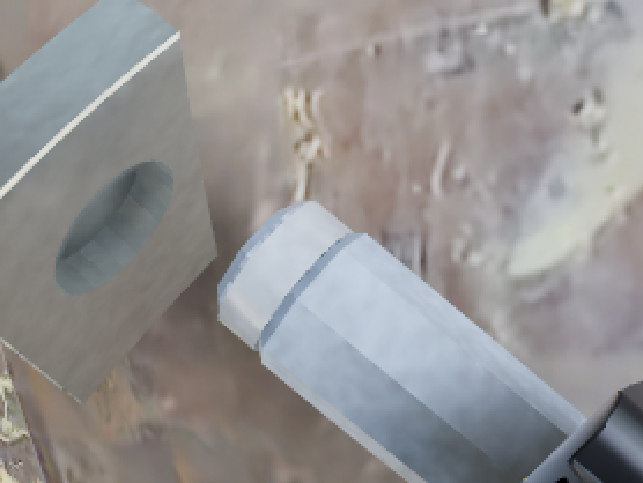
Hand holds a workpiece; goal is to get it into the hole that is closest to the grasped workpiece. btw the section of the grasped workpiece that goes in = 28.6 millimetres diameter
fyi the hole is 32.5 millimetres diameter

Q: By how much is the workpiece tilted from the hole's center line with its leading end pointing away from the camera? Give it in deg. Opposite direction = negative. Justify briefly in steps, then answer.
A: If it were straight, the workpiece would be seen about 73° from end-on
It's seen about 77° from end-on
Its tail end leans 77 - 73 = 4° away from the camera, so its leading end points toward the camera
Final answer: -4
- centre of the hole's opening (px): [115, 229]
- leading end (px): [257, 252]
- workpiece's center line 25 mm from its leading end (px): [357, 335]
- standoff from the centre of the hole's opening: 27.0 mm
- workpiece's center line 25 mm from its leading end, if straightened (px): [356, 334]
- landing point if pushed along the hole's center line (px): [161, 171]
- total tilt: 4°
